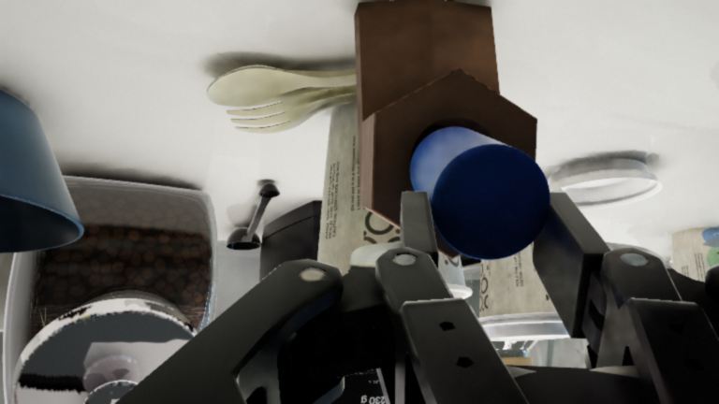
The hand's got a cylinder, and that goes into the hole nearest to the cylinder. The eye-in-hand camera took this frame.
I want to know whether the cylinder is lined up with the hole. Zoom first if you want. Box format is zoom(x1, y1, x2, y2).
zoom(330, 50, 570, 290)
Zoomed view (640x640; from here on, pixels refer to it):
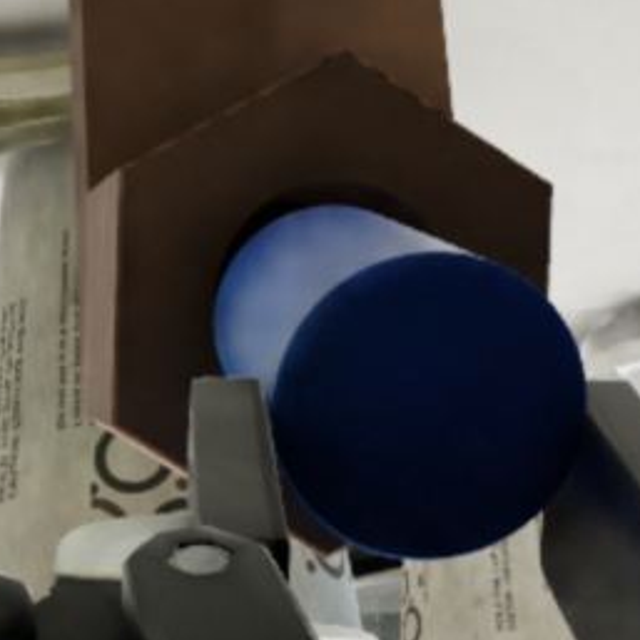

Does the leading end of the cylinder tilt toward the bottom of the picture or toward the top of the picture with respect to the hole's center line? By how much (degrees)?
up, 9°

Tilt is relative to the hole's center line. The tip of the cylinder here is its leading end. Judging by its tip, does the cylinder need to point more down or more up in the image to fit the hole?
down

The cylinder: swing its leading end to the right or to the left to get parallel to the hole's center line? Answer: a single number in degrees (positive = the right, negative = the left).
-5

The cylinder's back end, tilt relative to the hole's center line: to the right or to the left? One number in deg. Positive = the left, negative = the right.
5

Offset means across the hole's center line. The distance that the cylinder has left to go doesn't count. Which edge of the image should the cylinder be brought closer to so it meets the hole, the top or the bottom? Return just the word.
top

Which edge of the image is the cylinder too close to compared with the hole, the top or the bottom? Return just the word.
bottom

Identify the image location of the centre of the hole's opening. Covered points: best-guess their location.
[336, 304]

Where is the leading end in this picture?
[328, 321]

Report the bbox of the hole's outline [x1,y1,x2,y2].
[214, 181, 455, 427]

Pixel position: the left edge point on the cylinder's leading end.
[213, 319]

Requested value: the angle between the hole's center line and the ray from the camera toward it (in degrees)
15°

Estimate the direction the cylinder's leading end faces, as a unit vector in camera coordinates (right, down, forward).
[-0.01, -0.19, 0.98]

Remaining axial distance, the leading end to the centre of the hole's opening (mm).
Unclear when looking along the axis: probably 0 to 15 mm. A look from the side would help.

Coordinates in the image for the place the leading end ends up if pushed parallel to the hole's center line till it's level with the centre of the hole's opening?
[318, 321]

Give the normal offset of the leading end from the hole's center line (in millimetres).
3 mm
